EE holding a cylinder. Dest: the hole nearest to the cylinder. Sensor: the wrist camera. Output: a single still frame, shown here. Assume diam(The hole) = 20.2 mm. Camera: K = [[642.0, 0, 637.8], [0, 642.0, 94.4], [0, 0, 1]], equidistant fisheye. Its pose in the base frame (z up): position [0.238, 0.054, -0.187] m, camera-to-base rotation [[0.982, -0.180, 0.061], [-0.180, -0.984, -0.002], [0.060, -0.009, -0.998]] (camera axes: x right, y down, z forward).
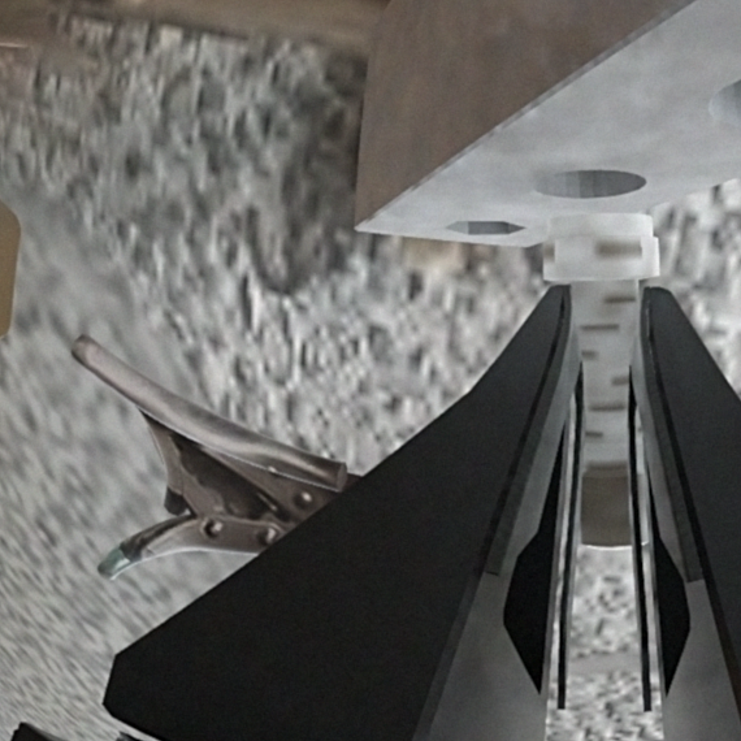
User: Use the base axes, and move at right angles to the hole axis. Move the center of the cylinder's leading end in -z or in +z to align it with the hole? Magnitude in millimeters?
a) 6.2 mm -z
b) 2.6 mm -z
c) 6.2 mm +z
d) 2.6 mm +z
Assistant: a

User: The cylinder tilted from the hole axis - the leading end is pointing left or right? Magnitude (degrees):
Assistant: Right, 0.5 degrees
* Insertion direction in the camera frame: [-0.06, -0.92, 0.38]
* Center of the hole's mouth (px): [589, 185]
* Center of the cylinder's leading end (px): [599, 216]
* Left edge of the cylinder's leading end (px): [547, 218]

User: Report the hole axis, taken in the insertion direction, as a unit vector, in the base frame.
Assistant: [0.13, 0.92, -0.37]

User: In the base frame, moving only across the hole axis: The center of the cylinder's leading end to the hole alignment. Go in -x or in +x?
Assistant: -x
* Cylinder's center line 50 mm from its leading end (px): [613, 515]
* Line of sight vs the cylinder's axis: 83.0 degrees
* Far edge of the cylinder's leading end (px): [599, 222]
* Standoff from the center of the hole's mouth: 7.1 mm
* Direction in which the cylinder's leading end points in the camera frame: [-0.05, -0.95, 0.31]
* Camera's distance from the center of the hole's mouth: 11.3 cm
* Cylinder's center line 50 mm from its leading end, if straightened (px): [616, 521]
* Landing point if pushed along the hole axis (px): [597, 175]

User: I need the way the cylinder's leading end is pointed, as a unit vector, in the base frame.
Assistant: [0.14, 0.94, -0.30]

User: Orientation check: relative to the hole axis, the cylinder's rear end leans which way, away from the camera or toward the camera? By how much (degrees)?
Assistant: Away, 4.5 degrees

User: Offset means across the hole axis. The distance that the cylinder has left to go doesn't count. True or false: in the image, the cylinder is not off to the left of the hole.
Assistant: True

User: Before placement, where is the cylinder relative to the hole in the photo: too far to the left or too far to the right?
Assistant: It's too far to the right.

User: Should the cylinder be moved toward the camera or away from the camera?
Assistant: away from the camera

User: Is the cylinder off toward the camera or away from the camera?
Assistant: toward the camera
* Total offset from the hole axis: 6.8 mm
